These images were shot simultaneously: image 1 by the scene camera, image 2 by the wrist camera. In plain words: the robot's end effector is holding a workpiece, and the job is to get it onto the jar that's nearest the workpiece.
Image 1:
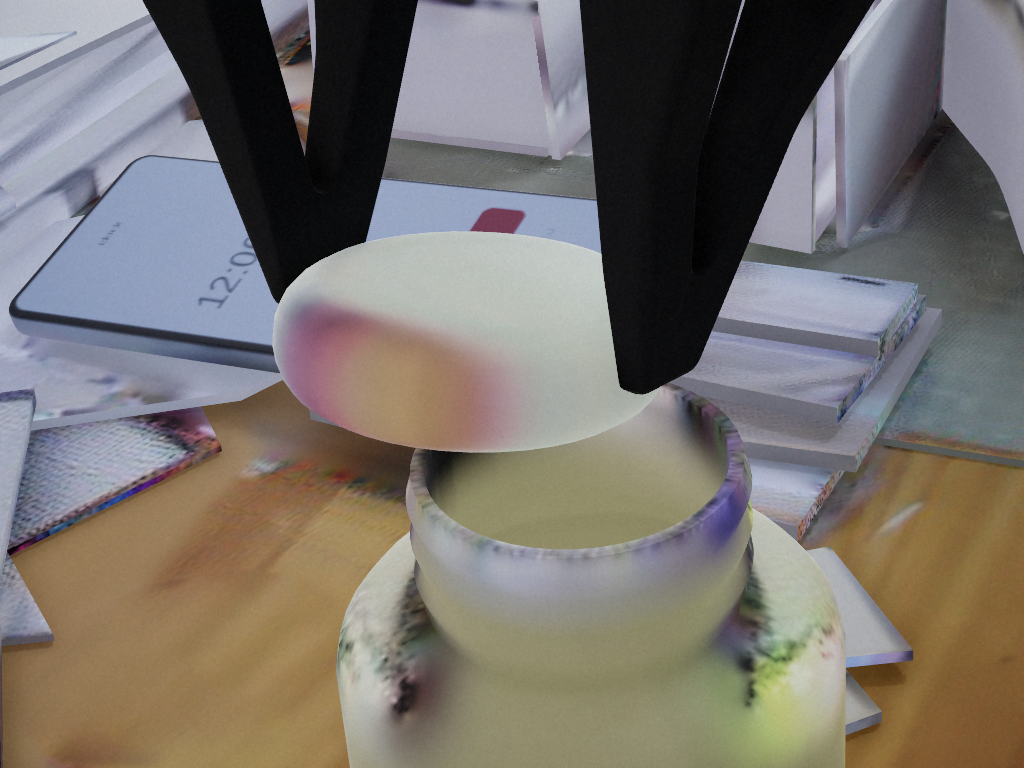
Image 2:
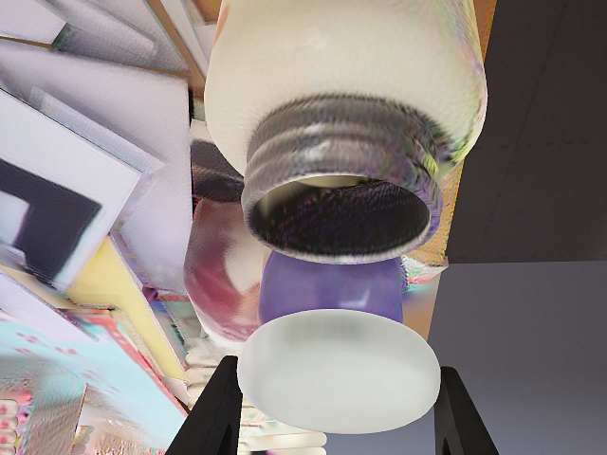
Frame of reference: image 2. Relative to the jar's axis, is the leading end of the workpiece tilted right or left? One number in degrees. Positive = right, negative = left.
1

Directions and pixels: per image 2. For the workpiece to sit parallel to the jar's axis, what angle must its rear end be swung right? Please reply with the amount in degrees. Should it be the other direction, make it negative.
1

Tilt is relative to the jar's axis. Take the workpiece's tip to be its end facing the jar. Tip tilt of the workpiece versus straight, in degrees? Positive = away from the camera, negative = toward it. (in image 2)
+12°

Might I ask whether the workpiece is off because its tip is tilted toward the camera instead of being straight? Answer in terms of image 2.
No

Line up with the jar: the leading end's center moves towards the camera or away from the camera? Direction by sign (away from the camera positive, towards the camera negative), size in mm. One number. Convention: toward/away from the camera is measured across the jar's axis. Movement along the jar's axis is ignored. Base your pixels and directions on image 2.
-23

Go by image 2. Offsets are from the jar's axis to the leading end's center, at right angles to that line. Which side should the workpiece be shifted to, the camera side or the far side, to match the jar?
The camera side, 23 mm.
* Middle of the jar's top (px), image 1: [576, 459]
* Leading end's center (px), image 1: [471, 390]
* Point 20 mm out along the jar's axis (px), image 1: [568, 337]
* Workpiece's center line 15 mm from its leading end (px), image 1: [474, 279]
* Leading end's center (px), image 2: [338, 349]
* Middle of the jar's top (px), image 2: [340, 225]
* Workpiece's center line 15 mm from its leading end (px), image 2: [336, 406]
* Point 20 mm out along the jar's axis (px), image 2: [338, 303]
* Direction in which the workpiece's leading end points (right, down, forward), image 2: [0.08, -0.76, 0.64]
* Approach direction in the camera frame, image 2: [0.05, -0.88, 0.47]
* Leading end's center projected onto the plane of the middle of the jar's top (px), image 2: [339, 263]
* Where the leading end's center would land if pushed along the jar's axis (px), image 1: [487, 546]

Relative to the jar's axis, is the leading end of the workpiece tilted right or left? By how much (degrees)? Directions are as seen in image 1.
Left, 6°

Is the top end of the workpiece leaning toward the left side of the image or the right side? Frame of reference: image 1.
Right side
